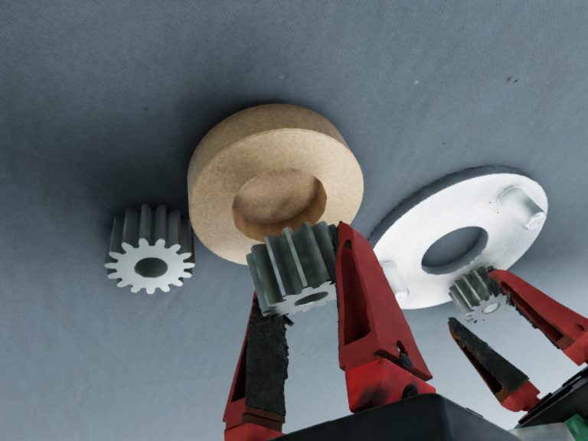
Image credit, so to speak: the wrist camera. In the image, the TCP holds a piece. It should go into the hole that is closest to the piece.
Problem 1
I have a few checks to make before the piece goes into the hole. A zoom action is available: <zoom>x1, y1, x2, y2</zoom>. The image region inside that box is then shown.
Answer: <zoom>140, 140, 350, 350</zoom>
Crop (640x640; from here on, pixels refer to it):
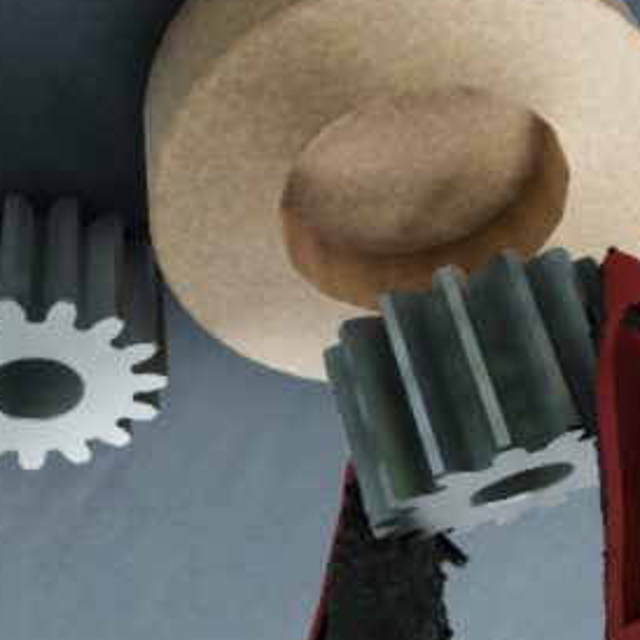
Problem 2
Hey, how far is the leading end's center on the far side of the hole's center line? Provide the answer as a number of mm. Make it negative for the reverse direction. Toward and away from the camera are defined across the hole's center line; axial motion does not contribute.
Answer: 0.2
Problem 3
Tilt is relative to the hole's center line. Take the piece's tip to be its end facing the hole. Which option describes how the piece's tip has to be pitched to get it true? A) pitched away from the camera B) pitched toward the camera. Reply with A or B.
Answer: A
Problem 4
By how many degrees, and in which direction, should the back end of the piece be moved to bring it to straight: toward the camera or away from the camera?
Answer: 21°, toward the camera
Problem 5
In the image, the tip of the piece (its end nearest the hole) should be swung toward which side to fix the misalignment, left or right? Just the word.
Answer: right
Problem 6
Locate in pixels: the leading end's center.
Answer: (464, 320)
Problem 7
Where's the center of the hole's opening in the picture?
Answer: (427, 208)
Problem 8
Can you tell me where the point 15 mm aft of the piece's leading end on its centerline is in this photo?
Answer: (497, 415)
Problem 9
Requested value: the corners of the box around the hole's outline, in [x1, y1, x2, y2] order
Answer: [277, 85, 569, 312]
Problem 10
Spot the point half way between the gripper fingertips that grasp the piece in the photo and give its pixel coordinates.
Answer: (484, 353)
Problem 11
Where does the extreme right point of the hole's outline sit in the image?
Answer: (569, 163)
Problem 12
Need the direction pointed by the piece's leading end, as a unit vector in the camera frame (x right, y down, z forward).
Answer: [-0.31, -0.86, 0.41]
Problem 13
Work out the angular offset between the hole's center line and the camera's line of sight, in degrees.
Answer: 43
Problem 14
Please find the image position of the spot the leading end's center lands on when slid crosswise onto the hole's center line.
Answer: (462, 320)
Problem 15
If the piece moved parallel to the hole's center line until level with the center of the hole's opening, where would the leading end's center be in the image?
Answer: (429, 208)
